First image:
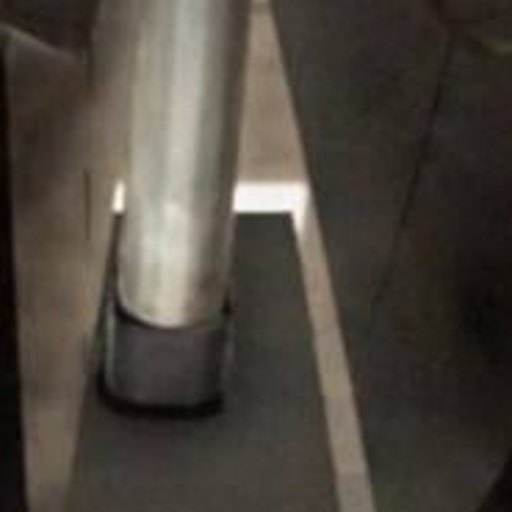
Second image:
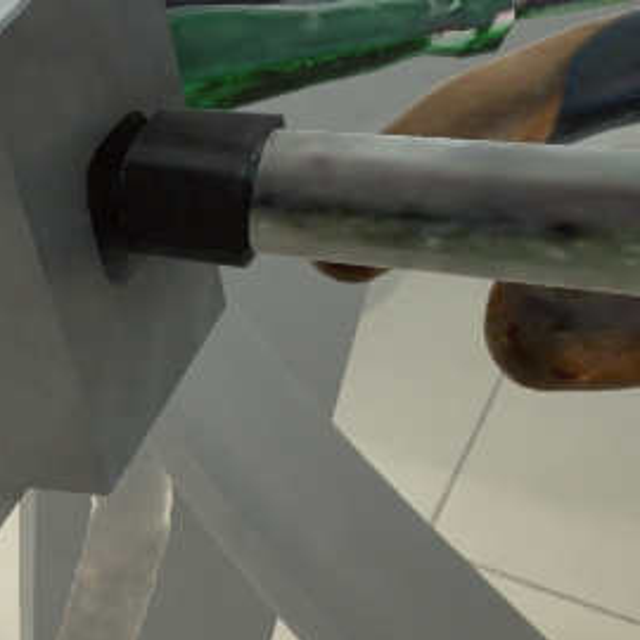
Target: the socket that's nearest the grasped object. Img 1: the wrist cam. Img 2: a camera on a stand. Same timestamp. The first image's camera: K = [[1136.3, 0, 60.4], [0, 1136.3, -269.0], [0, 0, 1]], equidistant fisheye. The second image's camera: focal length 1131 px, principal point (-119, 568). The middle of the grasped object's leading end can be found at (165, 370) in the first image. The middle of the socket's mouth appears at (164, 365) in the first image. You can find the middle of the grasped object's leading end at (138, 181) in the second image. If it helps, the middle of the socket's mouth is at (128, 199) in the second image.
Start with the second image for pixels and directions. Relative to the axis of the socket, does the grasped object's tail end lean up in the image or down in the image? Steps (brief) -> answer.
Leading end at (138, 181)
30 mm back along its center line: (423, 205)
If it were straight, that would be at (423, 157)
The difference has a component of 48.5 px down in the image
At about 10.71 px/mm, that's 48.5 / 10.71 = 4.5 mm
Its tail end leans asin(4.5 / 30) = 9° that way, so its leading end points up in the image
So: Down
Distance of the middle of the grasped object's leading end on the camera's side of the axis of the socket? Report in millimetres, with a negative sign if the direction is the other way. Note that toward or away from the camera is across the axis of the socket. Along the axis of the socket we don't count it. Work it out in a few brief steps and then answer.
The second image: leading end at (138, 181), socket at (128, 199)
The first image: leading end at (165, 370), socket at (164, 365)
Let g be the gap along the axis, d the offset away from the second image's camera, and s the offset downward in the second image
s ≈ -1.8 mm
In the second image it looks 1.2 mm out along the axis: 0.89 g + 0.45 d = 1.2
In the first image it looks 0.3 mm across the axis (right is positive): -0.95 d + 0.31 s = 0.3
Solving: g = 1.8 mm, d = -0.9 mm
So: +0.9
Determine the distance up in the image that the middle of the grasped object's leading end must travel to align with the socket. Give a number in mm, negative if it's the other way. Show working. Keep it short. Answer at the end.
Leading end at (138, 181), socket at (128, 199)
Gap along the axis ≈ 1.8 mm
Pushed straight in, it lands at (124, 182)
Its miss has a component of 16.8 px up in the image
Scale that way ≈ 9.18 px/mm
Offset = 16.8 / 9.18 = 1.8 mm
So: -1.8
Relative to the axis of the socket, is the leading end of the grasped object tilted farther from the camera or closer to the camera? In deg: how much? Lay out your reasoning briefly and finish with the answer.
If it were straight, the grasped object would be seen about 64° from end-on
It's seen about 70° from end-on
Its tail end leans 70 - 64 = 6° farther from the camera, so its leading end points closer to the camera
So: 6° closer
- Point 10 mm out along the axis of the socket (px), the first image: (171, 322)
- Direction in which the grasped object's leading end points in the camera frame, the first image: [0.00, 0.97, 0.25]
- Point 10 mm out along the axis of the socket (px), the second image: (211, 193)
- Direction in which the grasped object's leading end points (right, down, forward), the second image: [-0.85, -0.24, 0.47]
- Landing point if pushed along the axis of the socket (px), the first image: (164, 377)
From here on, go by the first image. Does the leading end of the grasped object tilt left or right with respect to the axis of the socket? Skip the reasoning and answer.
Right
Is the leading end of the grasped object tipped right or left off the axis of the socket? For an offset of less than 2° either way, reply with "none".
Right
